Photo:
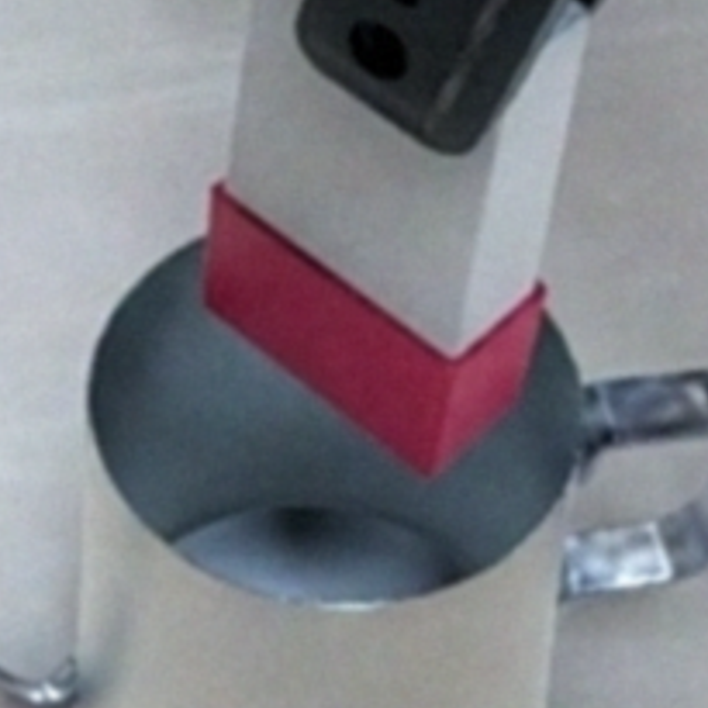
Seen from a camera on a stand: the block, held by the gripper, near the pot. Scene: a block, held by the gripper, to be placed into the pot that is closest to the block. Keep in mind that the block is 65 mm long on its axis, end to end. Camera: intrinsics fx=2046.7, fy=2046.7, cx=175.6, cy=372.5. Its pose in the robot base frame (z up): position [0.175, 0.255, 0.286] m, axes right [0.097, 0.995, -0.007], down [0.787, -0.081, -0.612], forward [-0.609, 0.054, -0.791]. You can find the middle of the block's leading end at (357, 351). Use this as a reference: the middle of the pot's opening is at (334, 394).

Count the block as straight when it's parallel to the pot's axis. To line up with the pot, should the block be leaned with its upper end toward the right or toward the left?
Its upper end should be leaned toward the left.

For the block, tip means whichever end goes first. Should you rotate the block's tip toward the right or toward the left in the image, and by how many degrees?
Toward the right, 2.3°

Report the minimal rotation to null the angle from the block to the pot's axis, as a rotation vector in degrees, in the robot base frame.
[2, -1, 0]

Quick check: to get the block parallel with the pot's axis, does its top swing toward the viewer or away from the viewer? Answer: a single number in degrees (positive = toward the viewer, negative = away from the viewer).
-0.6

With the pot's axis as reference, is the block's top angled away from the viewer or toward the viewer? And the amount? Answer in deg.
0.6° toward

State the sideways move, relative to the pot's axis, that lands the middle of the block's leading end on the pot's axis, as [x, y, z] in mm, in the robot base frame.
[2.4, -2.9, 0.0]

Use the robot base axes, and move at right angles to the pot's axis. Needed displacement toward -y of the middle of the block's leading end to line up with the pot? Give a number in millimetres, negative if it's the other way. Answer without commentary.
2.9

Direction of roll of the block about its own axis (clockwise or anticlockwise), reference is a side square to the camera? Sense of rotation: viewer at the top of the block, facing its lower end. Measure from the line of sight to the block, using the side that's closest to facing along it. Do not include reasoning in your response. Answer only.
clockwise

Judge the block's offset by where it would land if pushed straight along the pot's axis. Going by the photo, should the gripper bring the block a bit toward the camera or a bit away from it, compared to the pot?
A bit toward the camera, 3.0 mm.

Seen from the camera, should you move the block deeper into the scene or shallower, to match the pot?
Shallower
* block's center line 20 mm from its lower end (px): (374, 248)
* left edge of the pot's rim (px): (92, 371)
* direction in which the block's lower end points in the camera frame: [-0.03, 0.60, 0.80]

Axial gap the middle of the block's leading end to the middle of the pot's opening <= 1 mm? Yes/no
no
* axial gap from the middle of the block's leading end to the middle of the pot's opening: 5.4 mm
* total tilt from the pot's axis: 2.4°
